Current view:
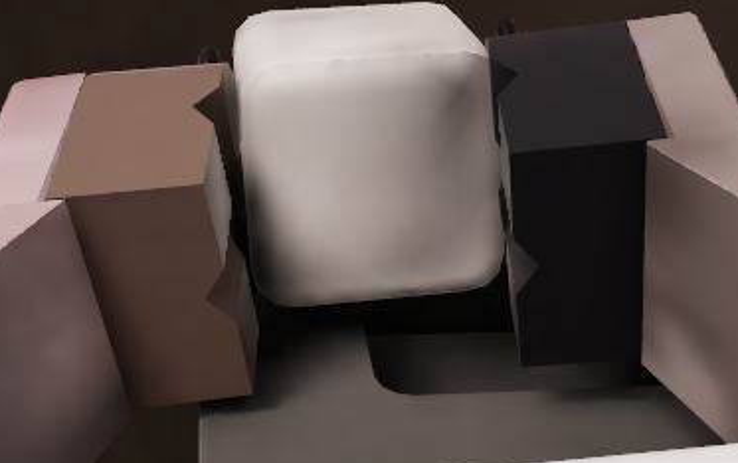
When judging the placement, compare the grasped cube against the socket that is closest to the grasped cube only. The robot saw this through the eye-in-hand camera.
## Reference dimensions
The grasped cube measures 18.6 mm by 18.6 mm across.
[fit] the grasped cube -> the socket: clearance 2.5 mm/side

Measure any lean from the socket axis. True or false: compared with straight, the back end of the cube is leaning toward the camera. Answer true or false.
false
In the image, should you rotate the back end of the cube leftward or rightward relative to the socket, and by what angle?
Rightward, 6°
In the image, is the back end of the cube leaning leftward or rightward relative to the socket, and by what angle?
Leftward, 6°
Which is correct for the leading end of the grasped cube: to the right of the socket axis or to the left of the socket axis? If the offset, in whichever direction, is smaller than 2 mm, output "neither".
Left
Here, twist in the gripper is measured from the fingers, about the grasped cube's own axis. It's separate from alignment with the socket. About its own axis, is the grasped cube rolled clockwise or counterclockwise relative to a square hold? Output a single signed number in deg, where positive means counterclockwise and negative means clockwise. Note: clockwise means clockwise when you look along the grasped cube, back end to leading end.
8
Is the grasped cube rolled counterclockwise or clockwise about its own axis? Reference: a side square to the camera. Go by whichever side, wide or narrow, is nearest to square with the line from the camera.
Counterclockwise
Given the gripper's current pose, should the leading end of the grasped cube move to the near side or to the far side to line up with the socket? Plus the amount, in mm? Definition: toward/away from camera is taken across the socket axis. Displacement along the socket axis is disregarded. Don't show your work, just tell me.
Far side, 1 mm
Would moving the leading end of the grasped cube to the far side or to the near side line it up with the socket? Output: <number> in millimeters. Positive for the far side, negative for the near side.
1
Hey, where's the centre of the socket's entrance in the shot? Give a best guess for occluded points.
(504, 304)
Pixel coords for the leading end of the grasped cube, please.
(368, 257)
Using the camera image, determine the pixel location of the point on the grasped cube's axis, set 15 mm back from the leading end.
(361, 73)
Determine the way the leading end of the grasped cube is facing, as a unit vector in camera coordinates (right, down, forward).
[0.02, 0.94, 0.34]
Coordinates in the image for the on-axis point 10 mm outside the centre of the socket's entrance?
(517, 193)
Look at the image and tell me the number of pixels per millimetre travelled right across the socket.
12.4
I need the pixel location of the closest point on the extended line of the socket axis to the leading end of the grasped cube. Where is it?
(509, 263)
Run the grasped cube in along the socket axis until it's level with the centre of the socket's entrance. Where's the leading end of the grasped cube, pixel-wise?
(366, 298)
